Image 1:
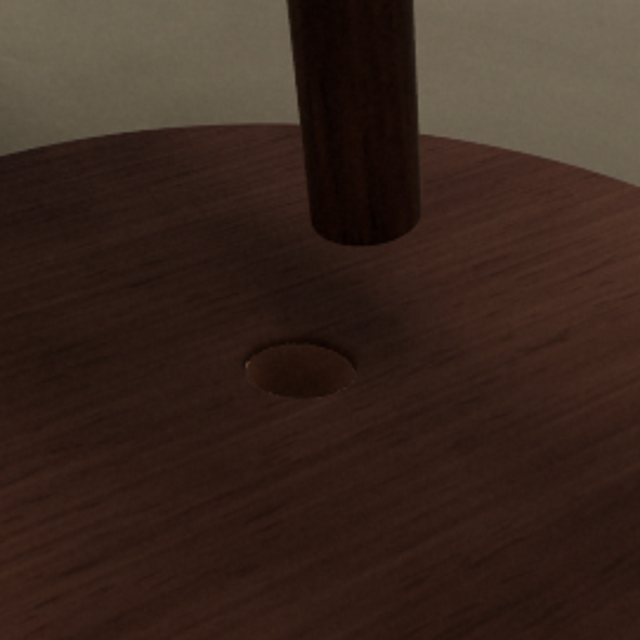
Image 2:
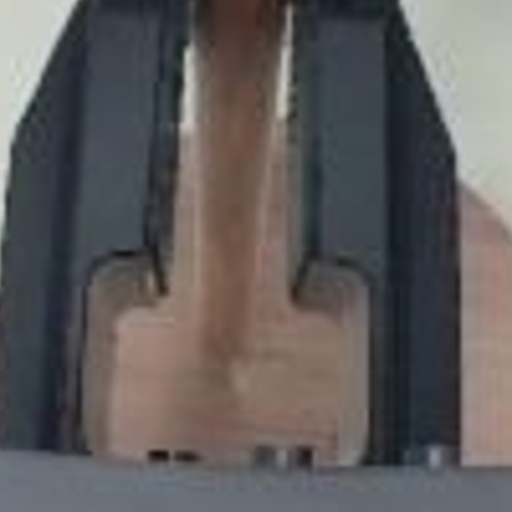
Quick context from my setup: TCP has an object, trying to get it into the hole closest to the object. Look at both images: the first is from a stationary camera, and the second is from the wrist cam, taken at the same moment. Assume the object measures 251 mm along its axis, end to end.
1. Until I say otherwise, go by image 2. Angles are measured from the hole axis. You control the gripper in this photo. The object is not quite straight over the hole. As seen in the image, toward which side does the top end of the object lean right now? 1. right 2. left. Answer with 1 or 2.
1
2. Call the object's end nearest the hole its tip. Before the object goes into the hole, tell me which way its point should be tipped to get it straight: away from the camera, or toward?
Toward
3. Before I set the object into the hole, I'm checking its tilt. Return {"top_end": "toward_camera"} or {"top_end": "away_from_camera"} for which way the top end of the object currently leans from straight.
{"top_end": "toward_camera"}
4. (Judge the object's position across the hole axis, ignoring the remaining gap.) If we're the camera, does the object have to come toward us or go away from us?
toward us
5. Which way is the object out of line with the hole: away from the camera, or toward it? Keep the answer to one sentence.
It is out of line away from the camera.
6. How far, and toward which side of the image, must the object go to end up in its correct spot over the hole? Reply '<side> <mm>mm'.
right 4.7mm
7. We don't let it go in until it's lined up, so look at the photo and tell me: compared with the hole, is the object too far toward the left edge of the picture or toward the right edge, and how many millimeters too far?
Toward the left edge, 4.7 mm
